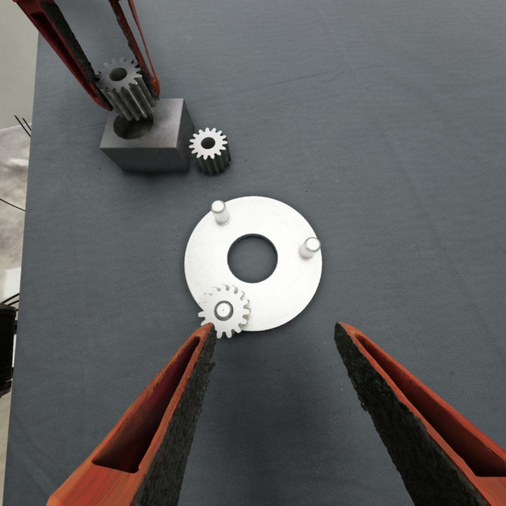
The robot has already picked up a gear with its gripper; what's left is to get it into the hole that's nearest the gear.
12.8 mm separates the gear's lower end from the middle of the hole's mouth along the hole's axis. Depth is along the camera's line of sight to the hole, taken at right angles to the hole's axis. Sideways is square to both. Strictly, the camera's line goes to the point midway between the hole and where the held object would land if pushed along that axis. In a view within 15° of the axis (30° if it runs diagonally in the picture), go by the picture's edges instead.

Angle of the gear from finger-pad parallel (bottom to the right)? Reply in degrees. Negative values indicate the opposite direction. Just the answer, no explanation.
-0.3
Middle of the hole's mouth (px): (133, 122)
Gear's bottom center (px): (137, 104)
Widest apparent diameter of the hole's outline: 42 px
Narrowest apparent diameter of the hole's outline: 31 px
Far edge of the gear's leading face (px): (128, 91)
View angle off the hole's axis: 56.2 degrees
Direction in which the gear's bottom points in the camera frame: [0.03, 0.24, 0.97]
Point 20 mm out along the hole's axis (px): (119, 103)
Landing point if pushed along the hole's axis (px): (144, 116)
